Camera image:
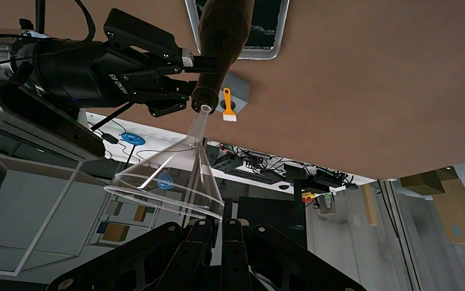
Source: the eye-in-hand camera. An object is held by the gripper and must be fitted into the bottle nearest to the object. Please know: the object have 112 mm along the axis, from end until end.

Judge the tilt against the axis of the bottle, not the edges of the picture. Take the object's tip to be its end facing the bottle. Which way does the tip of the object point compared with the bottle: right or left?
Right
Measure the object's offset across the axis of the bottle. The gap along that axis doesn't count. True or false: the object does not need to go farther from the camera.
False
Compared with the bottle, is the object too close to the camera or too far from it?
Too close
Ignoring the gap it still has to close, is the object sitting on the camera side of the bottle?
Yes
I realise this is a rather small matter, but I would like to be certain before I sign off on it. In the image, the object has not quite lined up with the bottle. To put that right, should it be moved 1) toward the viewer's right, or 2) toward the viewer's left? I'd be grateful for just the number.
2
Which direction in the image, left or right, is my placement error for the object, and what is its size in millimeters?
Right, 3.9 mm
